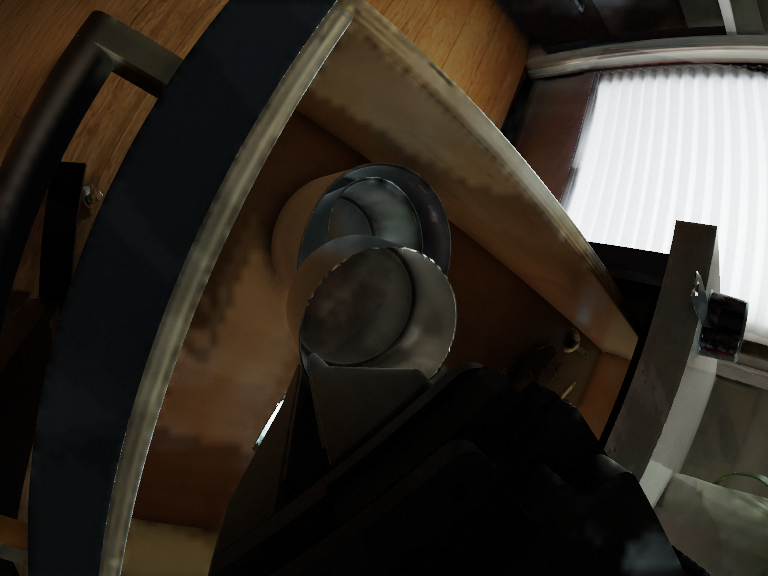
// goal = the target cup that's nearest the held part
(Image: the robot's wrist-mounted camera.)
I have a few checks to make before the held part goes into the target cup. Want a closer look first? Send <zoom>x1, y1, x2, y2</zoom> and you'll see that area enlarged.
<zoom>80, 100, 490, 510</zoom>
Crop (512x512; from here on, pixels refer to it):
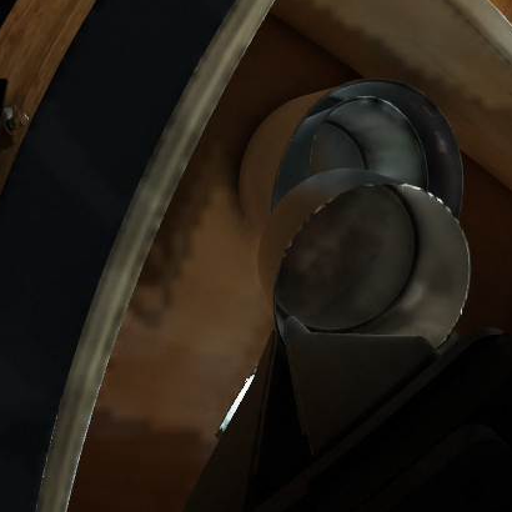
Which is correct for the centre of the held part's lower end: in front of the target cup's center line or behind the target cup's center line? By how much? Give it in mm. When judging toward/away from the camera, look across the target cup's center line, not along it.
In front, 20 mm
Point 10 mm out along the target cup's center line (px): [393, 198]
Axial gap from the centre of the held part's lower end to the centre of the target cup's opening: 20 mm
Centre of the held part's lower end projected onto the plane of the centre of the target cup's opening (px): [312, 241]
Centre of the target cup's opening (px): [377, 195]
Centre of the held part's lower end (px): [343, 255]
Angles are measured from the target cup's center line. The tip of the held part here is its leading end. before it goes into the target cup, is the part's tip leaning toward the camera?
no
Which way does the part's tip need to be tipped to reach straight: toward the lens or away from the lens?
Toward the lens, by 11°.
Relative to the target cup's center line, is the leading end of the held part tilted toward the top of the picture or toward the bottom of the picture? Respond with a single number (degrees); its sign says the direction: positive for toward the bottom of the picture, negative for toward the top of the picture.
-7
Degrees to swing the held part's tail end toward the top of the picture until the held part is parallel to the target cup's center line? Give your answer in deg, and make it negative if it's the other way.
7
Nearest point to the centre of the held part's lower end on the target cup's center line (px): [412, 202]
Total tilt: 13°
